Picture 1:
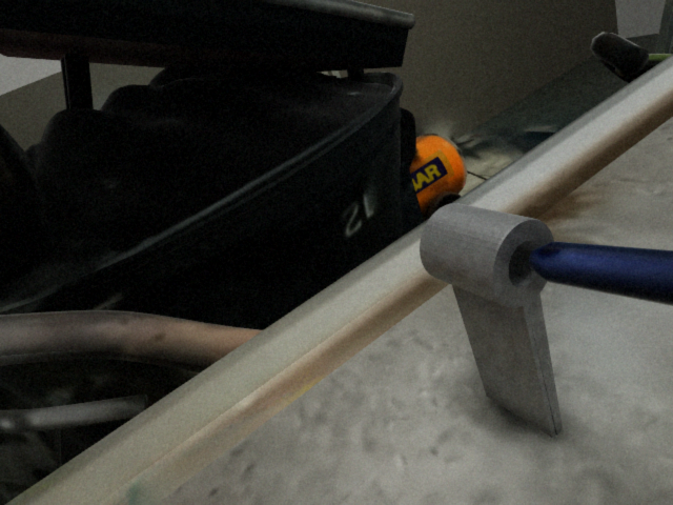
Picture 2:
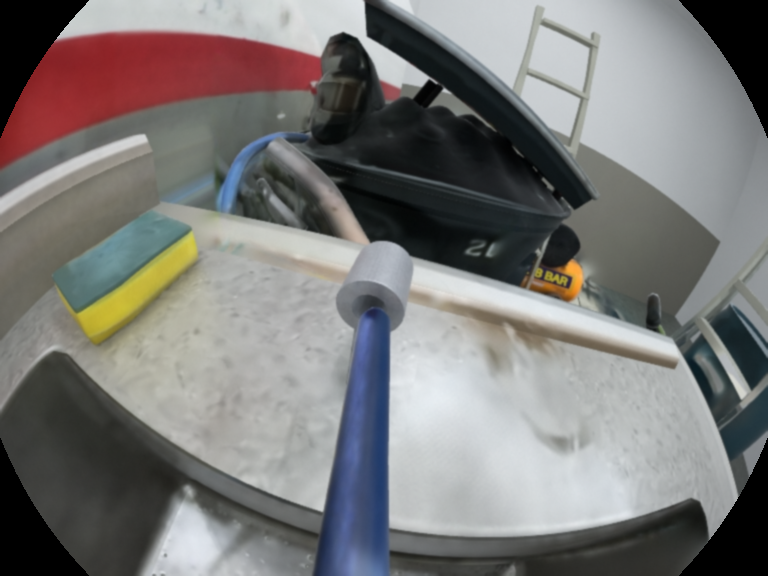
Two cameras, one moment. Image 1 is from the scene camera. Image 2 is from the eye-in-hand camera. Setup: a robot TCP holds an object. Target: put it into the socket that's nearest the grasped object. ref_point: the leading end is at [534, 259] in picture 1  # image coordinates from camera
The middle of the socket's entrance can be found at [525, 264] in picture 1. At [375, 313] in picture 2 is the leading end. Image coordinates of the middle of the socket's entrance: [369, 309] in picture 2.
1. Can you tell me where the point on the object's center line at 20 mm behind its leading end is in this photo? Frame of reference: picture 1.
[618, 270]

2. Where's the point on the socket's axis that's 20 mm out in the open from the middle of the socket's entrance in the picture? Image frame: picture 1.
[601, 287]

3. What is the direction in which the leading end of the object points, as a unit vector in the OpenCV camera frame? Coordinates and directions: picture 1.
[-0.59, -0.11, 0.80]

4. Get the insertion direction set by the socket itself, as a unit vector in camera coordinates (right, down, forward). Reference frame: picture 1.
[-0.50, -0.23, 0.84]

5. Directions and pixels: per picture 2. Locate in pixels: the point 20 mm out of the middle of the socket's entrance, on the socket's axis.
[353, 354]

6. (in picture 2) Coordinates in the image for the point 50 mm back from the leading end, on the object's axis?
[362, 463]

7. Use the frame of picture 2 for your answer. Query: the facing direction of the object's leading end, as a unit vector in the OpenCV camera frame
[0.04, -0.56, 0.83]

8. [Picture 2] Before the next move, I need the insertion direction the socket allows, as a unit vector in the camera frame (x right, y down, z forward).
[0.19, -0.57, 0.80]

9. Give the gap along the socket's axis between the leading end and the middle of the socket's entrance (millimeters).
1.1 mm

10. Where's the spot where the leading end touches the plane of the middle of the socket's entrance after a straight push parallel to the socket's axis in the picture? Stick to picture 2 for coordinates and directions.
[376, 310]

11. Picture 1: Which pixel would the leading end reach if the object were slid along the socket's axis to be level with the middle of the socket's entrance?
[531, 258]

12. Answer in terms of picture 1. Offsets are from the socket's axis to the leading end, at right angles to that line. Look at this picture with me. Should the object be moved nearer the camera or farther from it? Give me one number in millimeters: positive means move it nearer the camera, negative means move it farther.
+1.5 mm

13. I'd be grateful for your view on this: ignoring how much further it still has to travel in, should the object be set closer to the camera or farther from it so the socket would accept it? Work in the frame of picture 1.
closer

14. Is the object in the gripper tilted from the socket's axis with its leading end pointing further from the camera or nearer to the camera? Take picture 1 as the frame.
nearer

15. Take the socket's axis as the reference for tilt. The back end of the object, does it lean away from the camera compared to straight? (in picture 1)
Yes

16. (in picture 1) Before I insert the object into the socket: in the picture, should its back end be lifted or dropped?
Dropped

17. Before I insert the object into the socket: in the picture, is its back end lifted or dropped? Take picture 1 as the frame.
Lifted

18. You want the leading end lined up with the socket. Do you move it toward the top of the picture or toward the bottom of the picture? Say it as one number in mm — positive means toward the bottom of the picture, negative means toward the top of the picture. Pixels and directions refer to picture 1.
+1.9

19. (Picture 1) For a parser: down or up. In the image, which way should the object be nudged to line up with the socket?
down
